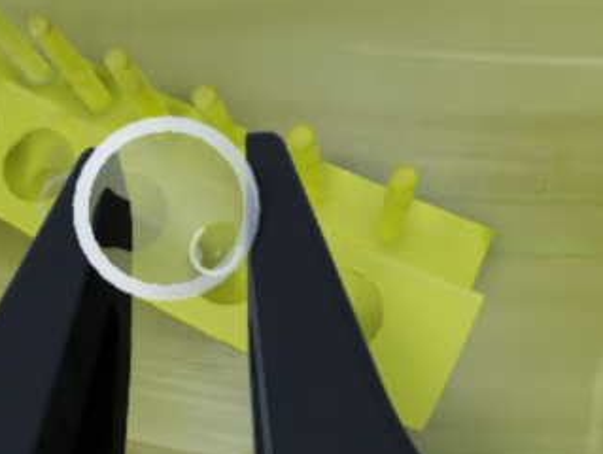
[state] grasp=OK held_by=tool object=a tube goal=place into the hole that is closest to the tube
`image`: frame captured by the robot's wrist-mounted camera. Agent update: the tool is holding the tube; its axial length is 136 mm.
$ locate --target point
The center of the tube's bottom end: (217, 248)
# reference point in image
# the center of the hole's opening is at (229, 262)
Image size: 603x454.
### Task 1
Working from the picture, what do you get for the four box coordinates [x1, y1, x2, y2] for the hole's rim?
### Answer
[186, 221, 272, 305]
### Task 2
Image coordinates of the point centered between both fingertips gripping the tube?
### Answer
(183, 171)
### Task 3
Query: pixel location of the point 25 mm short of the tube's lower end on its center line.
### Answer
(213, 245)
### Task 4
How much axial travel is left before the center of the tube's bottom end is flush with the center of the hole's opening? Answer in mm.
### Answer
Hard to tell when looking along the axis: probably 6 to 27 mm. A side view would help.
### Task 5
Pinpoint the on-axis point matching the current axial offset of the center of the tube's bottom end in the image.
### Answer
(223, 255)
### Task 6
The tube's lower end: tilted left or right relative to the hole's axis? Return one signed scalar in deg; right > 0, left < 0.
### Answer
-7
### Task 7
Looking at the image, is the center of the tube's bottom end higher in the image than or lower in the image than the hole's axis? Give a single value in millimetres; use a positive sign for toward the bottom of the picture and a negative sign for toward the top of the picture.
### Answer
-2.1
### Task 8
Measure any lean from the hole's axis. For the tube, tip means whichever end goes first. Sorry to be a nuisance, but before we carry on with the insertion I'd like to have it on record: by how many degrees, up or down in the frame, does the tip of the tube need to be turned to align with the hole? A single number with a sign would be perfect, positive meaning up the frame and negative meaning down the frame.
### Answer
-10°
